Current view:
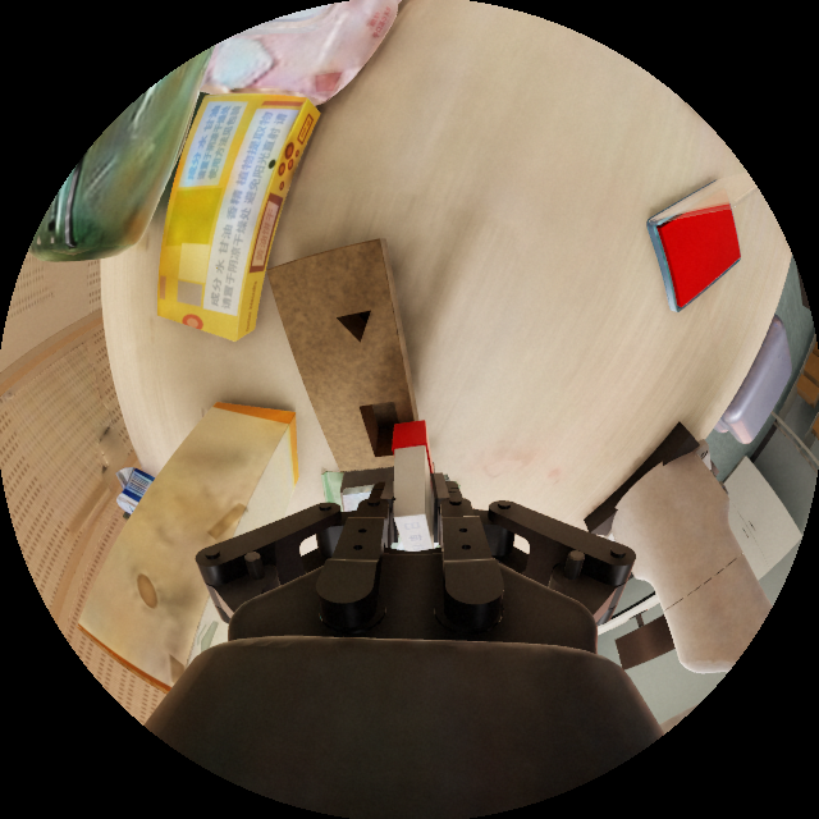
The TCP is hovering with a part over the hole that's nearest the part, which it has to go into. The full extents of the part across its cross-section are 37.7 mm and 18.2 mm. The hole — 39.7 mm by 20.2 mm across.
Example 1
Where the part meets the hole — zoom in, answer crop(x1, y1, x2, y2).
crop(300, 360, 540, 600)
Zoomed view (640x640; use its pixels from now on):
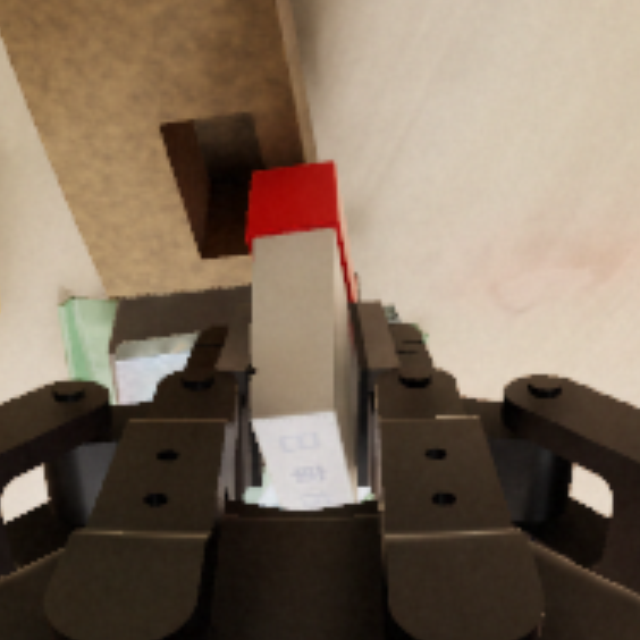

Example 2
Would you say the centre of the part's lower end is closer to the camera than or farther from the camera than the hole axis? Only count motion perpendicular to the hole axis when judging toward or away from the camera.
Farther

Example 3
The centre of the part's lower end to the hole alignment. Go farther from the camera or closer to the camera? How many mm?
8.5 mm closer
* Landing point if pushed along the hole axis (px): [306, 223]
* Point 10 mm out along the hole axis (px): [220, 220]
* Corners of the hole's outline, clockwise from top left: [157, 124], [251, 111], [283, 250], [201, 259]
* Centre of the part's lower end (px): [307, 234]

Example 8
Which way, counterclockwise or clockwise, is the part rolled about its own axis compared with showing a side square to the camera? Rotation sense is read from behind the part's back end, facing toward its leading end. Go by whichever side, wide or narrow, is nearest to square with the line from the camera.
Counterclockwise

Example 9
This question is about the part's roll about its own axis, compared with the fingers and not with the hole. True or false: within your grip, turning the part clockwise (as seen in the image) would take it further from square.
False

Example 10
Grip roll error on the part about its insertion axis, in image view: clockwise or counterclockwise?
counterclockwise
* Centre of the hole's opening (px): [224, 191]
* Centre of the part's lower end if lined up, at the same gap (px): [223, 202]
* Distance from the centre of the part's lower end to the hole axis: 20.8 mm
